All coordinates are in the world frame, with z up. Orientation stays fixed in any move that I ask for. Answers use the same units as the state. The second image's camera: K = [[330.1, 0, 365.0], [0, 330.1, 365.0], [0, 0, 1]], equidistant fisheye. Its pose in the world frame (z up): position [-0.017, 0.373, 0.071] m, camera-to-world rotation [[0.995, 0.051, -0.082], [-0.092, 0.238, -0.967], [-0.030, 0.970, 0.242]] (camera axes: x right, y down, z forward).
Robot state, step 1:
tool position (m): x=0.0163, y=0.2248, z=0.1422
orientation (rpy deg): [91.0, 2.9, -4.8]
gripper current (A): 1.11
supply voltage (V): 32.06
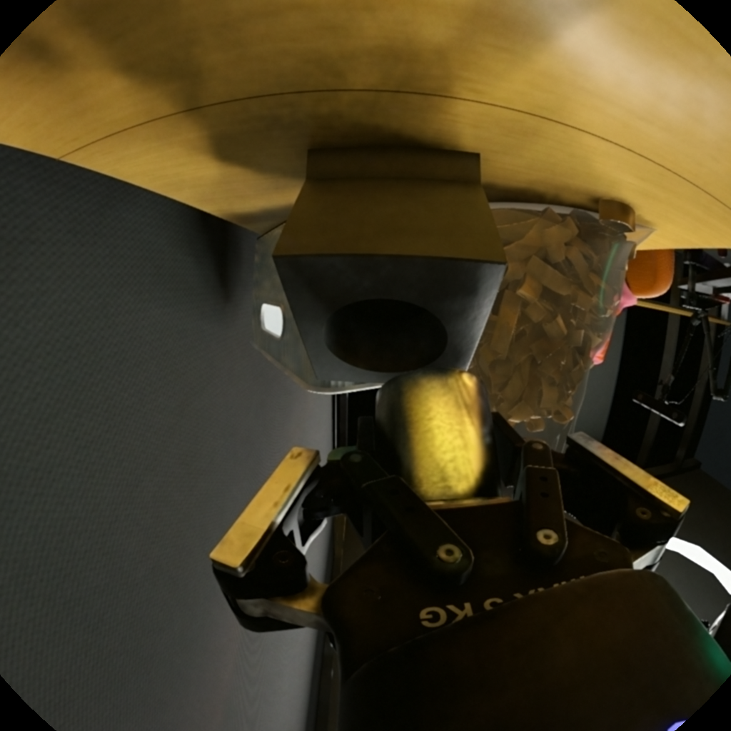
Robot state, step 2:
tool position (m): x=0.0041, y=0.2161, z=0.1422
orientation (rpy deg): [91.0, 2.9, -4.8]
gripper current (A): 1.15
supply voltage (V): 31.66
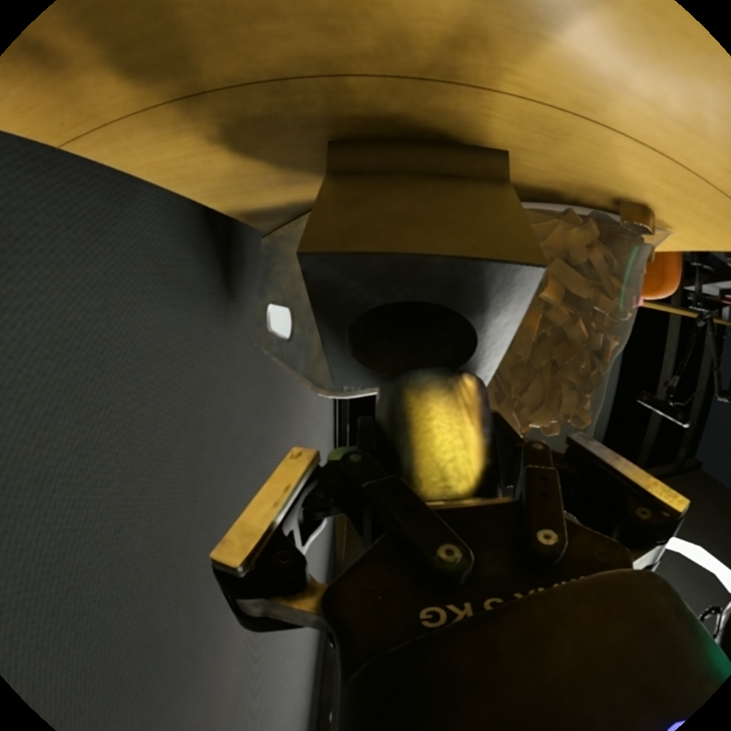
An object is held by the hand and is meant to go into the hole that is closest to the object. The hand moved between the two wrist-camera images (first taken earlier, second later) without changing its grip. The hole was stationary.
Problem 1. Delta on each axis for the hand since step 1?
x=-0.0122, y=-0.0087, z=0.0000

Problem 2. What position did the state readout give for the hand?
x=0.0041, y=0.2161, z=0.1422
